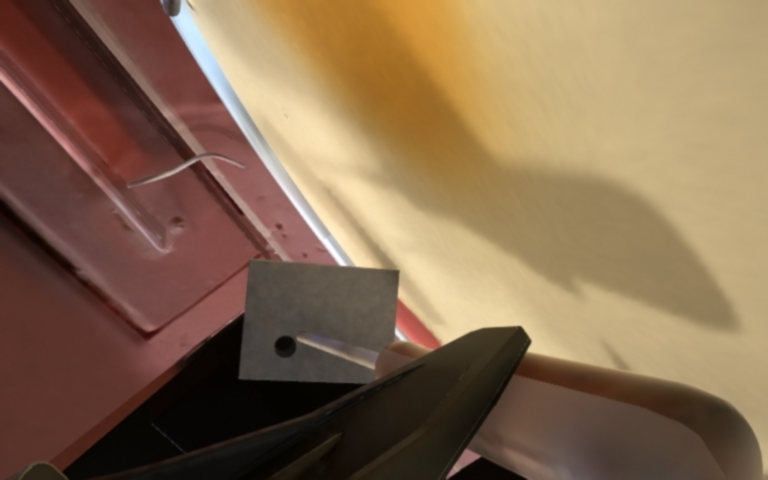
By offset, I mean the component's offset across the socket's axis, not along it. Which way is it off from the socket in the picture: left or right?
Right
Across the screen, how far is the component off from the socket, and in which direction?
5.2 mm to the right
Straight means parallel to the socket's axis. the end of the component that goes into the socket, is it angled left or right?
left
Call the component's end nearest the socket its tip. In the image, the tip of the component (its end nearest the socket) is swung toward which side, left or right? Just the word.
left
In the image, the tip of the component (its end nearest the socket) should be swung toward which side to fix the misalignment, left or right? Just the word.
right
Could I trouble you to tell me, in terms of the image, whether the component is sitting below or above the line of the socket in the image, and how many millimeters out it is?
Above, 5.7 mm
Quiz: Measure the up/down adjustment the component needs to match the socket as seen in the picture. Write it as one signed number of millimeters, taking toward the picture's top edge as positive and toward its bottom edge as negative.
-5.7 mm
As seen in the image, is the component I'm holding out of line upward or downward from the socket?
upward
